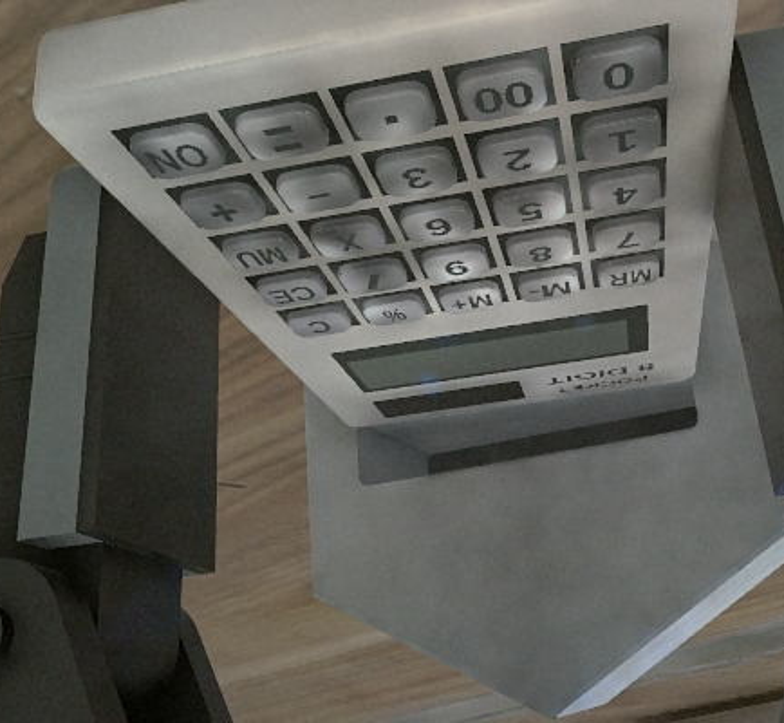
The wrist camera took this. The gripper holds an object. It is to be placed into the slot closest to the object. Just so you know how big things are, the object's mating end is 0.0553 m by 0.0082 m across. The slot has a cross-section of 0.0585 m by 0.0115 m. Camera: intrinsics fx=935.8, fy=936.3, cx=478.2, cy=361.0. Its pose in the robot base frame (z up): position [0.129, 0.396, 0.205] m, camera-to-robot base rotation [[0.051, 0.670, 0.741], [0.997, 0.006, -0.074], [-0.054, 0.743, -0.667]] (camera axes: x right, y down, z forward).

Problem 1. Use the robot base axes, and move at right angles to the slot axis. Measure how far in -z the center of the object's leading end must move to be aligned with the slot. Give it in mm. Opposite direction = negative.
-4.2
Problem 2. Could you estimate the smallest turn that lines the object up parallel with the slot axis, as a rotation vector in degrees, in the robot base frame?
[3, 4, 9]
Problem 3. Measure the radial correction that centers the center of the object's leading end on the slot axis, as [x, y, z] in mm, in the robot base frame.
[2.8, -2.3, 4.2]
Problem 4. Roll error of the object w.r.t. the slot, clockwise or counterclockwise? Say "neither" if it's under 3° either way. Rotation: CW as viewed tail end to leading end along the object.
neither
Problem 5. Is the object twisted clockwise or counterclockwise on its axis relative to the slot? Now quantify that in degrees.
0.3° counterclockwise
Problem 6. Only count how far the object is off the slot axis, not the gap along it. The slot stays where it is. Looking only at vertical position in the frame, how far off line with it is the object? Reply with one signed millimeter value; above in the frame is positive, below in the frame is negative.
+5.0 mm
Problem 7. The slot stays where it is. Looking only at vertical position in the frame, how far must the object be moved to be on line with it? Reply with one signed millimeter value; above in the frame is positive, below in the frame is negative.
-5.0 mm
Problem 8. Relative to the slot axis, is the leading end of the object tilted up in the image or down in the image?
Down
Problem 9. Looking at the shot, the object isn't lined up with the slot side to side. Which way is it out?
Right
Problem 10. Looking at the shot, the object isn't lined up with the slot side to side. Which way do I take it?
Left
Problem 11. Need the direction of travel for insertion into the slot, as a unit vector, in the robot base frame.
[0.86, 0.28, -0.42]
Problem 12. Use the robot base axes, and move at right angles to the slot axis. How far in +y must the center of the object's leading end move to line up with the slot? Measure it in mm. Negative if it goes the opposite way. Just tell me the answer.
-2.3
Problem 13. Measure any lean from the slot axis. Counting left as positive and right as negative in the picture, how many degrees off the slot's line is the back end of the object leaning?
-10.0°
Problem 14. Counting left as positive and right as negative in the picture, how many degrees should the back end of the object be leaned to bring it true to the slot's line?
10.0°
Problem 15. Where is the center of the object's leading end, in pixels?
(515, 383)
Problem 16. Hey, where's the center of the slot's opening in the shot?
(516, 425)
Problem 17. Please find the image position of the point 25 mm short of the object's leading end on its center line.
(490, 322)
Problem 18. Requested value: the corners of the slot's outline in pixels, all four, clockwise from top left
(355, 423), (687, 357), (700, 427), (359, 487)
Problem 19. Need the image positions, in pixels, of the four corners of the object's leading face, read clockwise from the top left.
(349, 385), (684, 334), (693, 381), (351, 430)
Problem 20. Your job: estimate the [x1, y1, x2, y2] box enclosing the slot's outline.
[355, 357, 700, 487]
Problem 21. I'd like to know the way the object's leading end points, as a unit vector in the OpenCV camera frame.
[0.17, 0.35, 0.92]
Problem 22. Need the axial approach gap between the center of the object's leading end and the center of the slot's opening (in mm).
7.8
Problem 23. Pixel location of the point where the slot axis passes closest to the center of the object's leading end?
(501, 415)
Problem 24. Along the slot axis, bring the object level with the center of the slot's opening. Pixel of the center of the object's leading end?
(530, 394)
